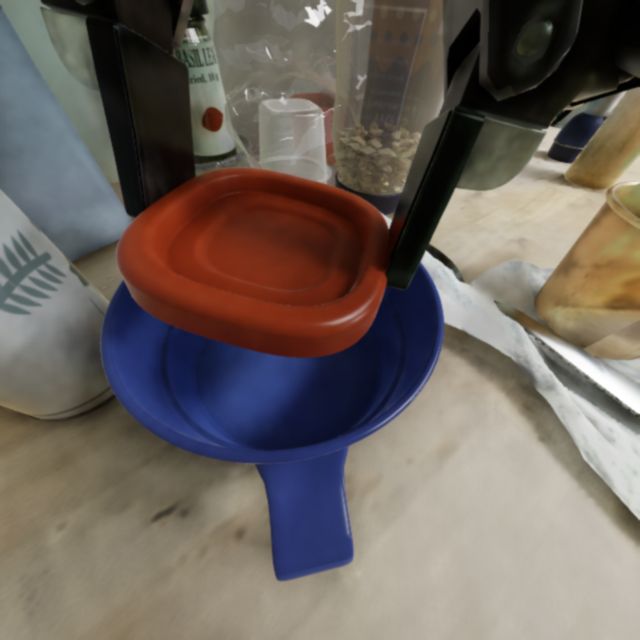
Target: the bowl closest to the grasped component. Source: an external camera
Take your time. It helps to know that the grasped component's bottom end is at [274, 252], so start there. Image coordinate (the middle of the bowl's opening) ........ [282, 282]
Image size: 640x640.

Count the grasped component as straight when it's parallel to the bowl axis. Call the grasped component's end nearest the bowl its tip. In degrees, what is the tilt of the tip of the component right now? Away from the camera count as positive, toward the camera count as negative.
+2°
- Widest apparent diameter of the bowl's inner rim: 327 px
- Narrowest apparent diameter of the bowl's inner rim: 239 px
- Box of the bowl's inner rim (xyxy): [112, 208, 437, 449]
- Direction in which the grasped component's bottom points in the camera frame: [-0.14, 0.60, 0.79]
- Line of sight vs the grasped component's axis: 52°
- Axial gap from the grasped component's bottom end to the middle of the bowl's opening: 0.0113 m
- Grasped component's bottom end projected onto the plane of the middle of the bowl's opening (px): [278, 280]
